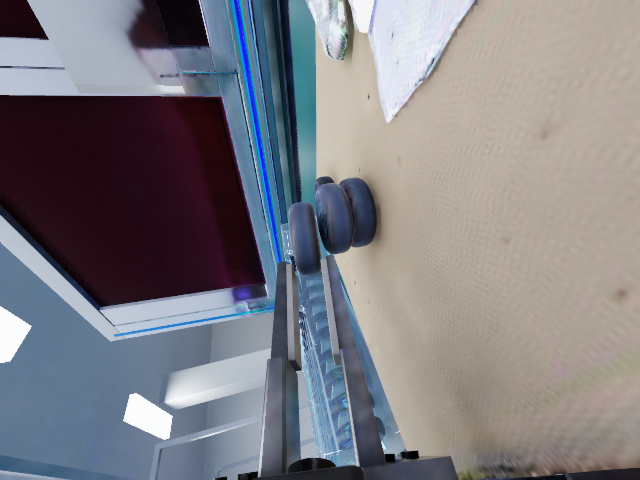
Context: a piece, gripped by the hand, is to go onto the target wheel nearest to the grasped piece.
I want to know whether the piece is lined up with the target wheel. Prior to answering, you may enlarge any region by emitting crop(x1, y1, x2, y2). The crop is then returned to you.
crop(230, 140, 400, 310)
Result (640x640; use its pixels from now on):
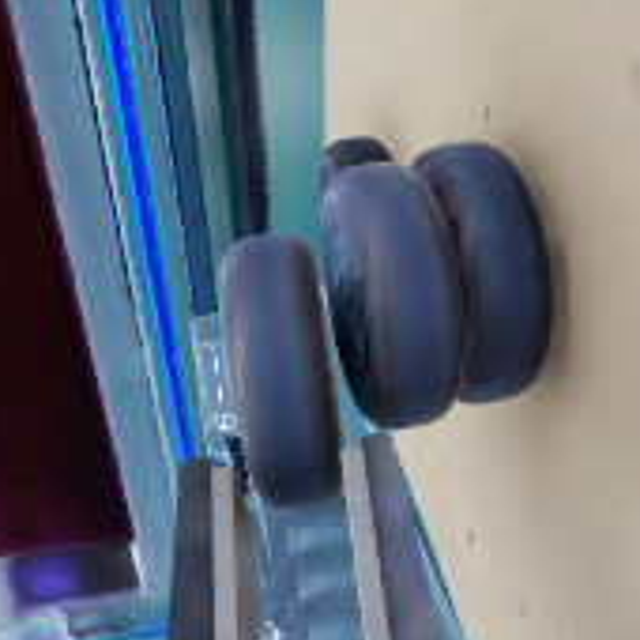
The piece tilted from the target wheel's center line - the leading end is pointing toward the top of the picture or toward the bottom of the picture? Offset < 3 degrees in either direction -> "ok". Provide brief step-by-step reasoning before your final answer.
Leading end at [331, 365]
10 mm back along its center line: [269, 374]
If it were straight, that would be at [270, 376]
The difference has a component of 1.5 px toward the top of the picture
At about 6.29 px/mm, that's 1.5 / 6.29 = 0.2 mm
Its tail end leans asin(0.2 / 10) = 1° that way, so its leading end points toward the bottom of the picture
So: ok
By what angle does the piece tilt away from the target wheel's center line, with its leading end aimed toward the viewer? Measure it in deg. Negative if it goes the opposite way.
10
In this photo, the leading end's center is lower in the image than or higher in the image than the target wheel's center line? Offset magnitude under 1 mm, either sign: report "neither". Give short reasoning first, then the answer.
Leading end at [331, 365], target wheel at [344, 304]
Gap along the axis ≈ 4.4 mm
Pushed straight on, it lands at [358, 360]
Its miss has a component of 57.5 px toward the bottom of the picture
Scale that way ≈ 6.17 px/mm
Offset = 57.5 / 6.17 = 9.3 mm
So: lower
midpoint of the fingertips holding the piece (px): [295, 488]
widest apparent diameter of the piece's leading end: 256 px
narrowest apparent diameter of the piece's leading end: 4 px
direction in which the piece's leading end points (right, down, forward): [0.99, -0.15, -0.01]
